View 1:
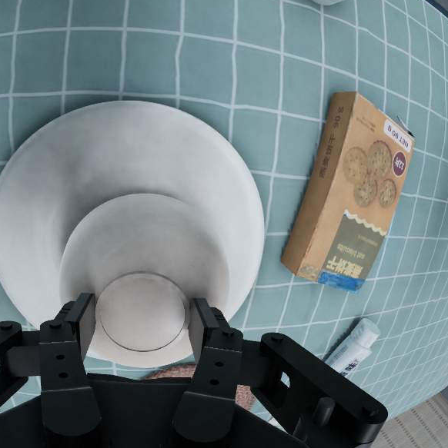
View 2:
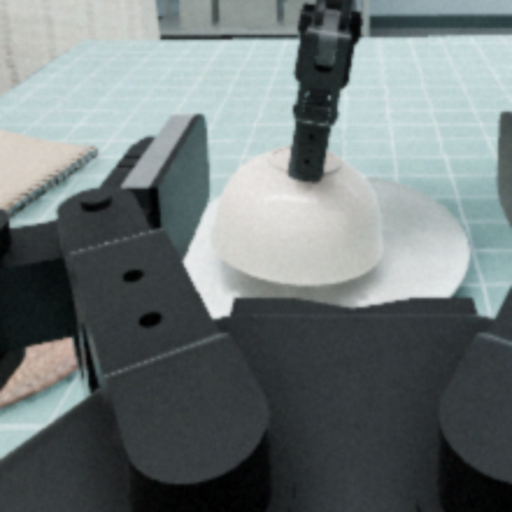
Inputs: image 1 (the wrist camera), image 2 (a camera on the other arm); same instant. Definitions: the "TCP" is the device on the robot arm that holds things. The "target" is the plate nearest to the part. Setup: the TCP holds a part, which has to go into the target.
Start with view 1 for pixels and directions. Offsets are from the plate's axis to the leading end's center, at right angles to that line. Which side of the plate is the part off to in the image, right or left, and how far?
Right, 10 mm
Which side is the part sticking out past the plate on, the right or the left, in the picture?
right
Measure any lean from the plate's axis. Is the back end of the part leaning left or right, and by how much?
Left, 4°
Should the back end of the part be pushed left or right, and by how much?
Right, 4°
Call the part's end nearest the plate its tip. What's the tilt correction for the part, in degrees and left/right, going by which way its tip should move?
4° left
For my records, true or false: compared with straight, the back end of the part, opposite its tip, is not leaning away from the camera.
True
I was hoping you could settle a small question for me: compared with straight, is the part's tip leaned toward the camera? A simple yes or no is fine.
No
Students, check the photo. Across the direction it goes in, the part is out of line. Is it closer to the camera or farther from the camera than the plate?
Farther
